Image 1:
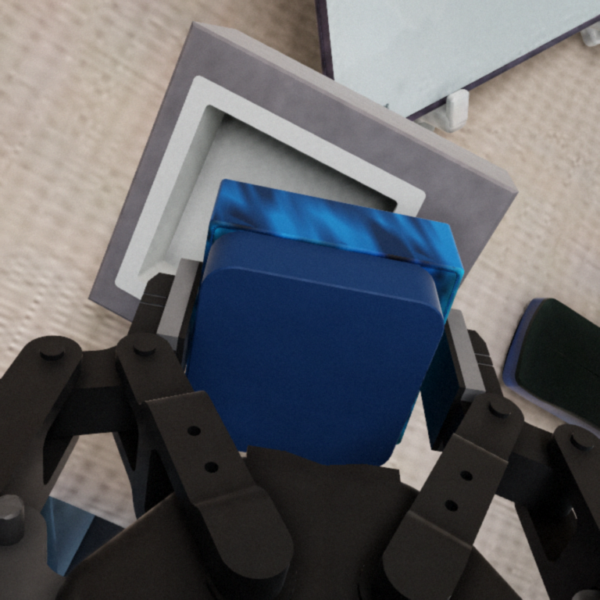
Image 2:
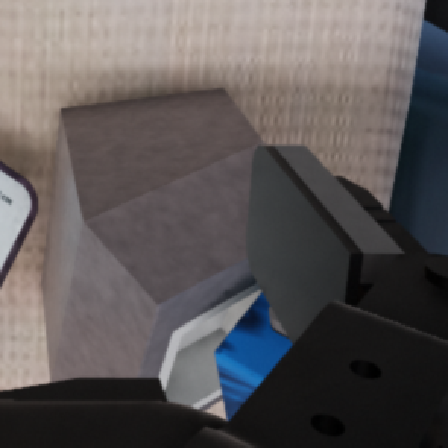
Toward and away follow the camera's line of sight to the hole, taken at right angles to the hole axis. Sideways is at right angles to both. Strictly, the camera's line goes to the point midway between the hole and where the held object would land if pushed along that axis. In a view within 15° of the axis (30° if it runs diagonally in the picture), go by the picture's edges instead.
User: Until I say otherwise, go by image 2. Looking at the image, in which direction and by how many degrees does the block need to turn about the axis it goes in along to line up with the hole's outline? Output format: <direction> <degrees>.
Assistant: clockwise 12
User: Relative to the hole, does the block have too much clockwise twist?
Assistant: No.
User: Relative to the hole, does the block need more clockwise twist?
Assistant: Yes.
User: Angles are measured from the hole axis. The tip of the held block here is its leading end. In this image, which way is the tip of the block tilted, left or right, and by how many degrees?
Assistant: Left, 18 degrees
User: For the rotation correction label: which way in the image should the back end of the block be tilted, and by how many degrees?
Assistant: Left, 18°
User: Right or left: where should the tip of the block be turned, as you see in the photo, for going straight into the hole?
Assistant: right
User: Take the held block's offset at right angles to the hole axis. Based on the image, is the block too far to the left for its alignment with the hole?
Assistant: No
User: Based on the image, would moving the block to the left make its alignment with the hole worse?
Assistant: No
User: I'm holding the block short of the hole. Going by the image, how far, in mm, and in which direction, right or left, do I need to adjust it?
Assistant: 13.3 mm, left
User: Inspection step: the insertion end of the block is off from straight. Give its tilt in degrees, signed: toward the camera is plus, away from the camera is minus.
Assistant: -7°
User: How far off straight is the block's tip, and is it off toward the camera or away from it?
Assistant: 7°, away from the camera
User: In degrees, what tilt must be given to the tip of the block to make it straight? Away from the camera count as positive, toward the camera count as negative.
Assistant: -7°
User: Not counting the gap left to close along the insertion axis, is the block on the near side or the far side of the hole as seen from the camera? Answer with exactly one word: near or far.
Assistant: near
